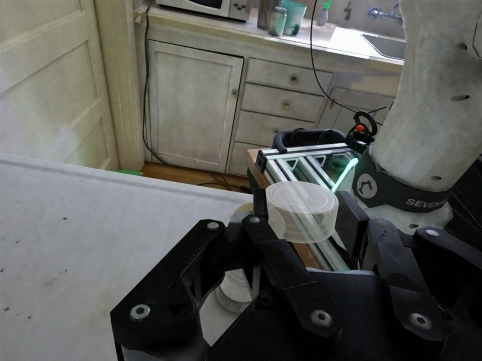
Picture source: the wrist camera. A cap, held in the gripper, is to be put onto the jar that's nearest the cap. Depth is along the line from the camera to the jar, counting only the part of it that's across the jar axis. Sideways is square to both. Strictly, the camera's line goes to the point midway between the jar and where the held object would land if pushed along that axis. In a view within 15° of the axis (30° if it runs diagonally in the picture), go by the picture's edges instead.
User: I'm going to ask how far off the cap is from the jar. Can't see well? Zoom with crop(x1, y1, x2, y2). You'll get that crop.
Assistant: crop(200, 150, 400, 350)
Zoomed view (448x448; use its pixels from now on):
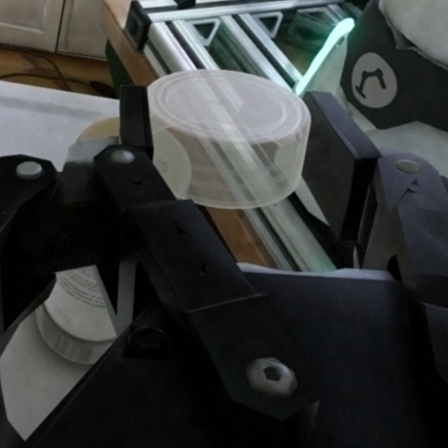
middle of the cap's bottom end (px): (217, 160)
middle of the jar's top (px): (133, 159)
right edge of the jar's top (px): (191, 181)
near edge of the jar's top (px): (113, 204)
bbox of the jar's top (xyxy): [73, 115, 192, 209]
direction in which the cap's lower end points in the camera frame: [-0.02, 0.91, 0.41]
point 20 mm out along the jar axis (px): (146, 116)
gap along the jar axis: 26.4 mm
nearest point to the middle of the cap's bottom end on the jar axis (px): (150, 101)
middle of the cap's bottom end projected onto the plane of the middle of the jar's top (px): (192, 216)
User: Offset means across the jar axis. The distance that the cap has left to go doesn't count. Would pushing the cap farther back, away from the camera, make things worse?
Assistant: No
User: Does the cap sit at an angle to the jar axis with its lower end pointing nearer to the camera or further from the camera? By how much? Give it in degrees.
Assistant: nearer, 14 degrees
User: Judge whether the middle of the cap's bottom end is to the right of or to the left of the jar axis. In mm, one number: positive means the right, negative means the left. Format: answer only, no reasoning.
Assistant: 23.4
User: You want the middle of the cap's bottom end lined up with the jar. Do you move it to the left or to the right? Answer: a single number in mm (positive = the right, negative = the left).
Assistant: -23.4
